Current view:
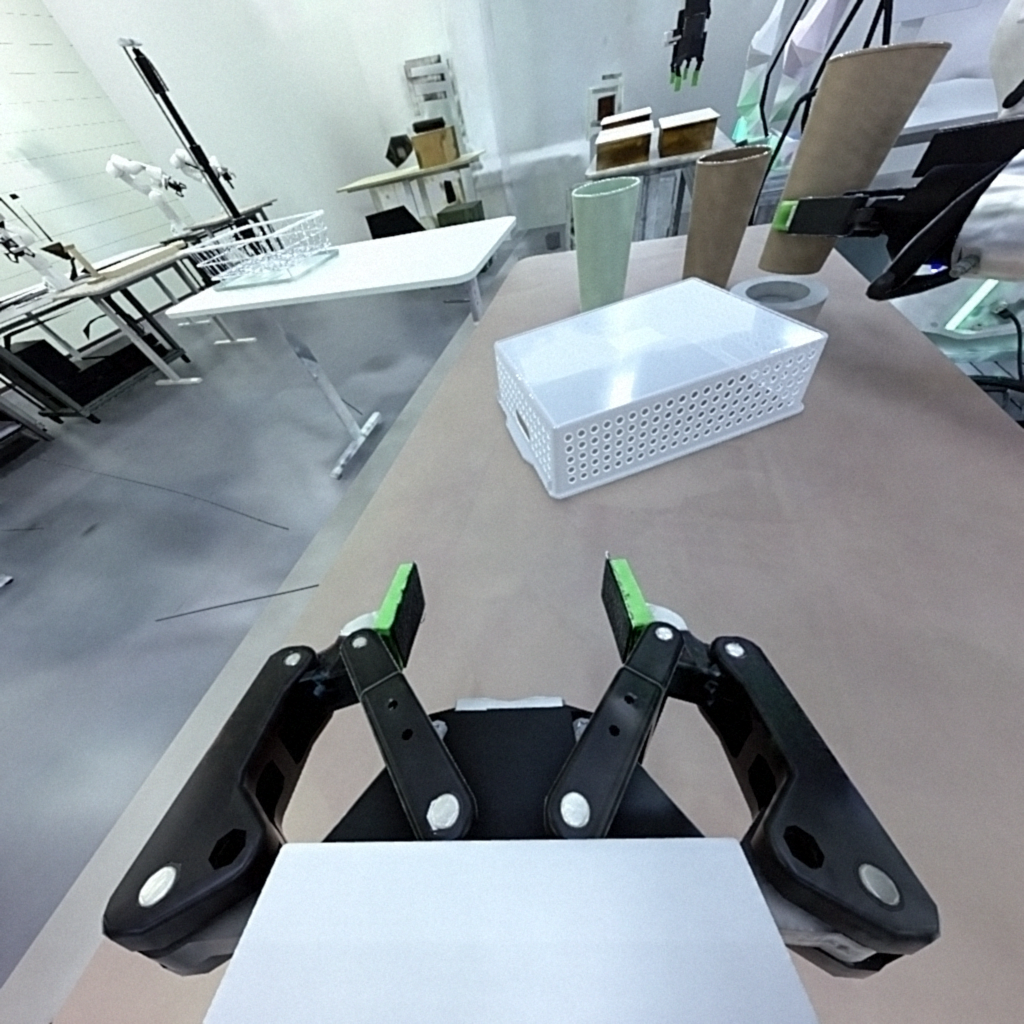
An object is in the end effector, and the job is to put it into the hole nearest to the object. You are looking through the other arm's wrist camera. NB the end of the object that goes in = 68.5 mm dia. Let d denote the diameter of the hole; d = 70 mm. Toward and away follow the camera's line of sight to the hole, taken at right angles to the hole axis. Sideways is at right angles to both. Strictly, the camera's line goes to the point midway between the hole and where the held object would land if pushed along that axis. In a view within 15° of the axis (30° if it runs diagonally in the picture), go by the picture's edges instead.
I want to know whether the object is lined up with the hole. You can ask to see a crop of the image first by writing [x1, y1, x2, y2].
[590, 60, 950, 420]
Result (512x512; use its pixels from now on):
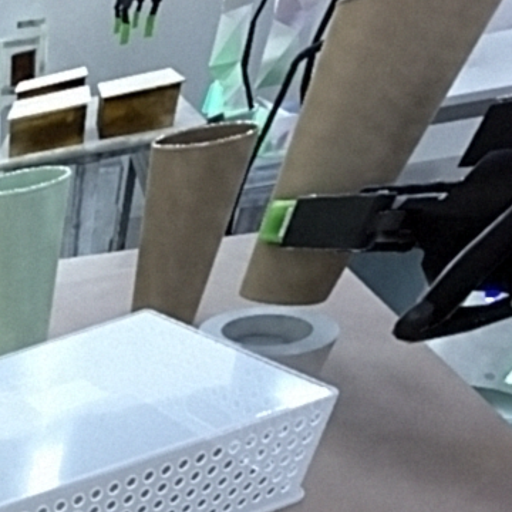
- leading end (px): (280, 298)
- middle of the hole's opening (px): (265, 329)
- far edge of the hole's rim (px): (271, 313)
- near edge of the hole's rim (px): (259, 345)
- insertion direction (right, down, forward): [0.17, 0.62, 0.76]
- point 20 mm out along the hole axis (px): (275, 303)
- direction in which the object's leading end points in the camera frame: [0.03, 0.70, 0.71]
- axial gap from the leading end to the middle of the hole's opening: 23 mm
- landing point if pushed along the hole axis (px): (268, 328)
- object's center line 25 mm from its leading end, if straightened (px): (294, 262)

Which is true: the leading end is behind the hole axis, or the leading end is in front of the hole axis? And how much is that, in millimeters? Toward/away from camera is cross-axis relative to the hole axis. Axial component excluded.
Can't tell exactly from this view: probably between 6 mm in front and 6 mm behind. A closer look or another angle would help.

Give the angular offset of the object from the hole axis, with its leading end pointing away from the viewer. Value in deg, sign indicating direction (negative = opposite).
-9

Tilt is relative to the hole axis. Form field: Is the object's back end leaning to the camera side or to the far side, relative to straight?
The back end leans 9° to the far side.

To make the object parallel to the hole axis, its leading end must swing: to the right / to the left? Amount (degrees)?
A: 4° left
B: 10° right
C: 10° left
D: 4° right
D

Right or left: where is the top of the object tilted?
right
